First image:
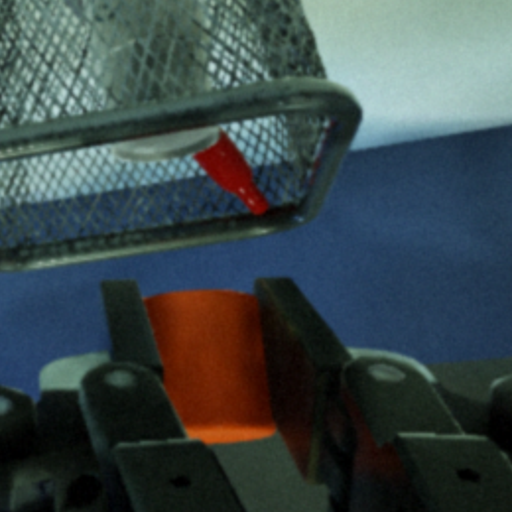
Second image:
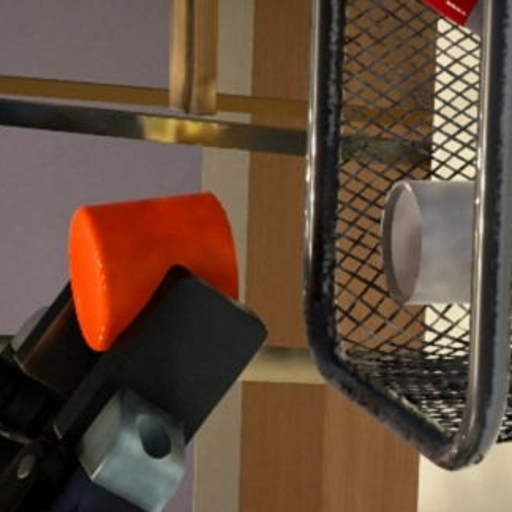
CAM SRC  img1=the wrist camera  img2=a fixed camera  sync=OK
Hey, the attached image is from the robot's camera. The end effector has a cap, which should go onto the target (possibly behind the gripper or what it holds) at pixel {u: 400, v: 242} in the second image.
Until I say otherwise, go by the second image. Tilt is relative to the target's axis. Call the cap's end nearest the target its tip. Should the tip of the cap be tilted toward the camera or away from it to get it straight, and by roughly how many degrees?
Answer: Toward the camera, 2°
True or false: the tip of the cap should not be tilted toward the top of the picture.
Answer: True
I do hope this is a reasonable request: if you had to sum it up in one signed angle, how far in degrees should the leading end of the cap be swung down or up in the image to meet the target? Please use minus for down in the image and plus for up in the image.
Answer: -6°
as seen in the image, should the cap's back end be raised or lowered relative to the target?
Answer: it should be raised.
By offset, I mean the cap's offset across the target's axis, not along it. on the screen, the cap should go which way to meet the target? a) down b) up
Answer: b
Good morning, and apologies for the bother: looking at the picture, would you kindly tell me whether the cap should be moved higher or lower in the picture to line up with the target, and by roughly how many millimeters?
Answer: Higher, by 4 mm
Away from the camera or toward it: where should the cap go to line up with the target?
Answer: Toward it
